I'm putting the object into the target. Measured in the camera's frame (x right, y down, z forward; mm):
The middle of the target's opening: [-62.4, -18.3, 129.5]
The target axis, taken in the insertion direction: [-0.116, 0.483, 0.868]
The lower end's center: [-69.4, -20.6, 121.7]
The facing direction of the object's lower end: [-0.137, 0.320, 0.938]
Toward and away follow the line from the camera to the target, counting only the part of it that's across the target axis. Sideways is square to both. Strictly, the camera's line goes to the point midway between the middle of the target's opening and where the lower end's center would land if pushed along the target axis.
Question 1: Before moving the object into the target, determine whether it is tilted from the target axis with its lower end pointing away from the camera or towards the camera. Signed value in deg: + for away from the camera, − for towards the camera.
9

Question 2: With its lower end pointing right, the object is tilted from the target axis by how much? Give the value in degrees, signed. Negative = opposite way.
5

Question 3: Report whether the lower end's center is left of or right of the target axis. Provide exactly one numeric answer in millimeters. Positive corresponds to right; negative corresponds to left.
-7.5
